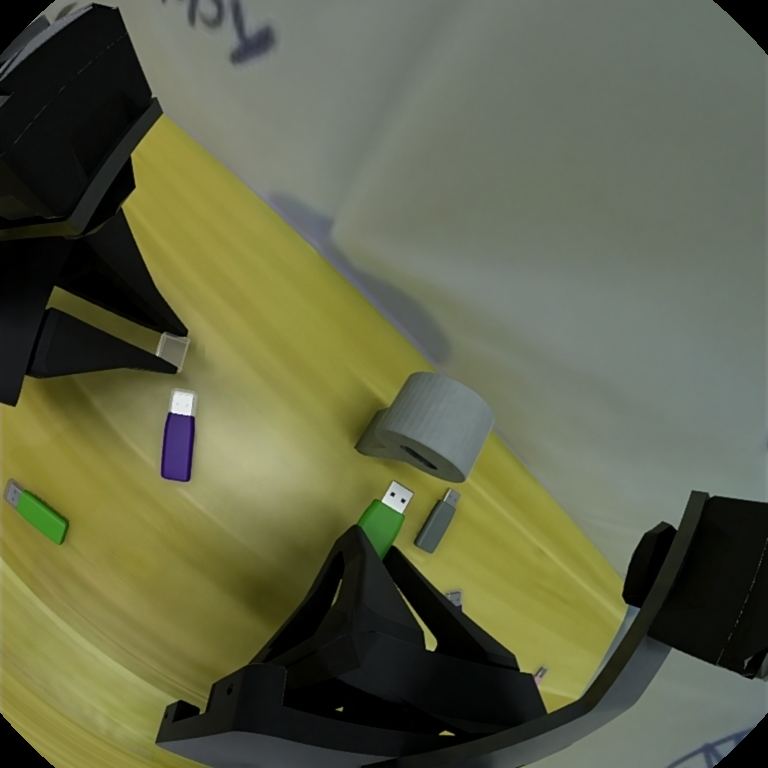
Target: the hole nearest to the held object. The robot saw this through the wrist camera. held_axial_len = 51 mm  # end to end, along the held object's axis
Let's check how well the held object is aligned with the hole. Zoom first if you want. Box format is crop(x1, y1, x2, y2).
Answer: crop(350, 410, 490, 550)
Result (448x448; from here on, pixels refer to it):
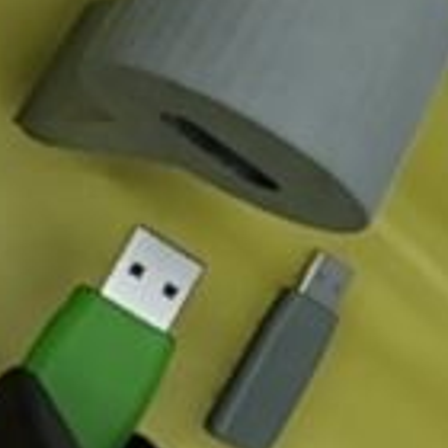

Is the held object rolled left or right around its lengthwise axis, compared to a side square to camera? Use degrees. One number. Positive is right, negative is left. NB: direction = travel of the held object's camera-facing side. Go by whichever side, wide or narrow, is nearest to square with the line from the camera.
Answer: +18

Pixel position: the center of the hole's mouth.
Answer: (221,153)

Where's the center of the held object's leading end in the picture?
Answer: (169,243)

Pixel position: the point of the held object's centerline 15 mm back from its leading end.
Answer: (116,333)

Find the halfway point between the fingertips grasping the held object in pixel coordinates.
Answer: (54,428)

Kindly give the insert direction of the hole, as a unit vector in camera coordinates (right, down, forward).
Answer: [0.51, -0.78, 0.36]

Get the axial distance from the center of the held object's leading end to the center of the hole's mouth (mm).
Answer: 14.3

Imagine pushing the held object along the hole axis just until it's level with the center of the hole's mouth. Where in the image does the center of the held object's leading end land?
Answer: (217,159)

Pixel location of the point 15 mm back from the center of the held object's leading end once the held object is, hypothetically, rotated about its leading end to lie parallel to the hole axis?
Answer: (116,333)

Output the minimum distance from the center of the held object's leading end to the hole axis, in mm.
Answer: 4.7

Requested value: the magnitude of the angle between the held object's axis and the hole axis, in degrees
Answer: 1
